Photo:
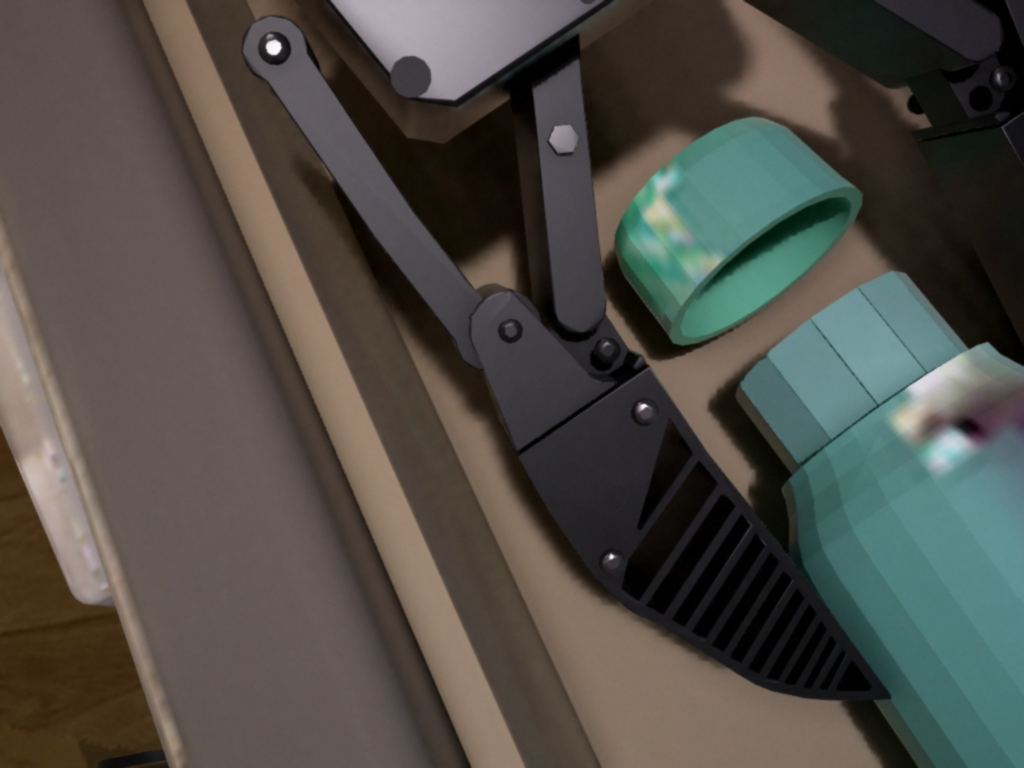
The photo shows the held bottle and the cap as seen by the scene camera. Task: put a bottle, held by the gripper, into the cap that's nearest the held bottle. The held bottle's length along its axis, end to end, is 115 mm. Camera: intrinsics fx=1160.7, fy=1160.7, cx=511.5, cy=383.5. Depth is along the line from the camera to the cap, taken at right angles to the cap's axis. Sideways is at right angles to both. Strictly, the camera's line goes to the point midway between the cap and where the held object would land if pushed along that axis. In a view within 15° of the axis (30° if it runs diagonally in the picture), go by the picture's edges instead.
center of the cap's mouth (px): (765, 270)
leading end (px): (818, 336)
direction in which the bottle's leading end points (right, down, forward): [-0.54, -0.79, 0.29]
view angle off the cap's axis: 74°
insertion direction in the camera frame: [-0.54, -0.78, 0.32]
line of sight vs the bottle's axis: 80°
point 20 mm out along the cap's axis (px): (839, 359)
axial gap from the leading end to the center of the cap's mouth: 14.9 mm
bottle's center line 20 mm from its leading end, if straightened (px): (896, 430)
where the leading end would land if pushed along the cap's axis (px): (764, 270)
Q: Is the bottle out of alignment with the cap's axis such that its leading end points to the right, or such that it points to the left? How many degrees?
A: 1° right
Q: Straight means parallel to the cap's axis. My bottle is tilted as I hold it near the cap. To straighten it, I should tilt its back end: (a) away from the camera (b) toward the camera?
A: b
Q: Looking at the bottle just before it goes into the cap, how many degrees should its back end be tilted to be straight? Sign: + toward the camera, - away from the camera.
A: +2°
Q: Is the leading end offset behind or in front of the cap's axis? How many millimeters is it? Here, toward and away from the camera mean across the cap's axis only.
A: 0.5 mm in front
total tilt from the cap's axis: 2°
